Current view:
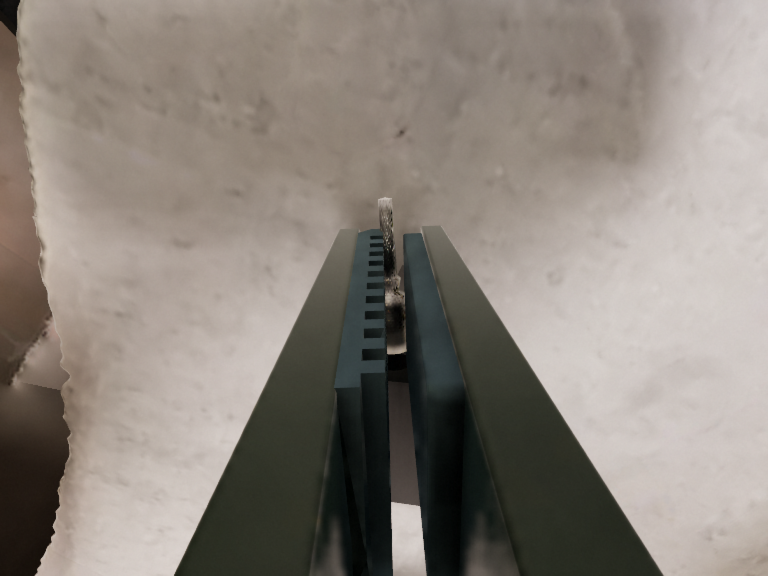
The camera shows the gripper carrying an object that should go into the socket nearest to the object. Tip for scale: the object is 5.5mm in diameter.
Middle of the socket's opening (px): [393, 361]
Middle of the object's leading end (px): [394, 351]
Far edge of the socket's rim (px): [393, 352]
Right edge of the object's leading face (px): [410, 351]
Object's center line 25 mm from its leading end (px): [385, 209]
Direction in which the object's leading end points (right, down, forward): [0.06, 0.96, 0.28]
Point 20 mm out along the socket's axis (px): [393, 258]
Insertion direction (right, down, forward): [0.01, 0.93, 0.37]
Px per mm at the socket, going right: 5.4
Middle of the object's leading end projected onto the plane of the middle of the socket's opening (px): [394, 369]

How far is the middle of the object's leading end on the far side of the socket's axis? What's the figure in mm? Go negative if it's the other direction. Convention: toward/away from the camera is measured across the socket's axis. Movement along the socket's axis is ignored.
-3

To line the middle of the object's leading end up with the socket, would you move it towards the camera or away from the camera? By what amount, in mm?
Away, 3 mm

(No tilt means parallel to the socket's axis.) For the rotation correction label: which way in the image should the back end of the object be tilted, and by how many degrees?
Right, 3°

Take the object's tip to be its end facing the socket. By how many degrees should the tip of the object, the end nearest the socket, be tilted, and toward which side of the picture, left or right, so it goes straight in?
3° to the left

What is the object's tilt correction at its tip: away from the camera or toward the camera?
The tip needs 5° away from the camera.

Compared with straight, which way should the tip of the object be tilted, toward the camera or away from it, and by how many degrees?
Away from the camera, 5°
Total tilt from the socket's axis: 6°
